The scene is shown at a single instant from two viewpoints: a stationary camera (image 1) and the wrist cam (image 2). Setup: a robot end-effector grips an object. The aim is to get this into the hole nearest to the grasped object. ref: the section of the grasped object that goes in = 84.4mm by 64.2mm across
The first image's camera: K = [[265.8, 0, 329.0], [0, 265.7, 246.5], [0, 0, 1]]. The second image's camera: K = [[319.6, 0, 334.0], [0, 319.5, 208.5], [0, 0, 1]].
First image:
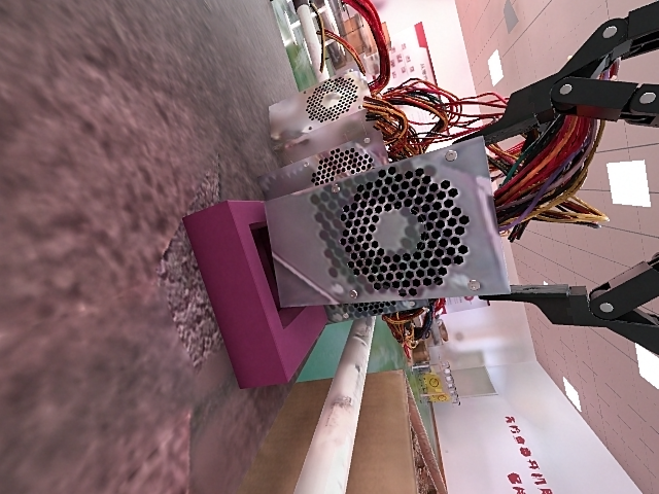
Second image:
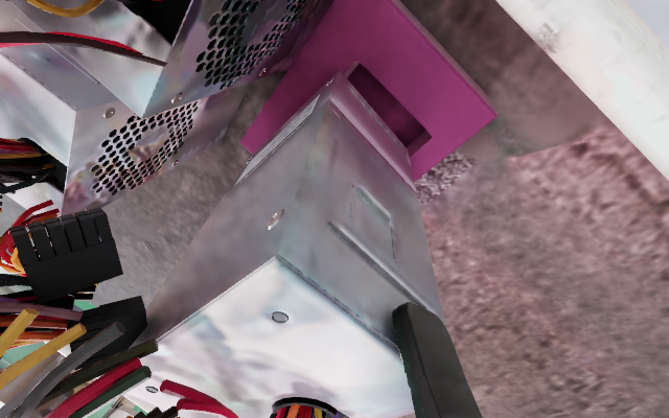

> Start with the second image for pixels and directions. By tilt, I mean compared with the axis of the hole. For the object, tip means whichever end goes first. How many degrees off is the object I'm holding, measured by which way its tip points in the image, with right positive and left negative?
-12°

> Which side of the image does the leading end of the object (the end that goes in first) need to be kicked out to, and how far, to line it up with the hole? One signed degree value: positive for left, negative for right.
-12°

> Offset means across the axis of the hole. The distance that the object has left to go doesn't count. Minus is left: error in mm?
-13.5 mm

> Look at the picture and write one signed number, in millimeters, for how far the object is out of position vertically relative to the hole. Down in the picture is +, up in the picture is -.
+2.6 mm

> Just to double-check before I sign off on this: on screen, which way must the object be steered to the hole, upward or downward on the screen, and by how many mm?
Upward, 2.6 mm

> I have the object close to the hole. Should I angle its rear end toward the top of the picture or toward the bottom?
Top

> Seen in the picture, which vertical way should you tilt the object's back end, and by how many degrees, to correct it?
Up, 4°

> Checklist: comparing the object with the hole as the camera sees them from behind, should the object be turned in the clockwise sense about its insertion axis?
No

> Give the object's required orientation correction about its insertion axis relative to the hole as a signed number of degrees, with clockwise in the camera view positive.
-7°

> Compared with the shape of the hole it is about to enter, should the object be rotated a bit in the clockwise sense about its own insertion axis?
No
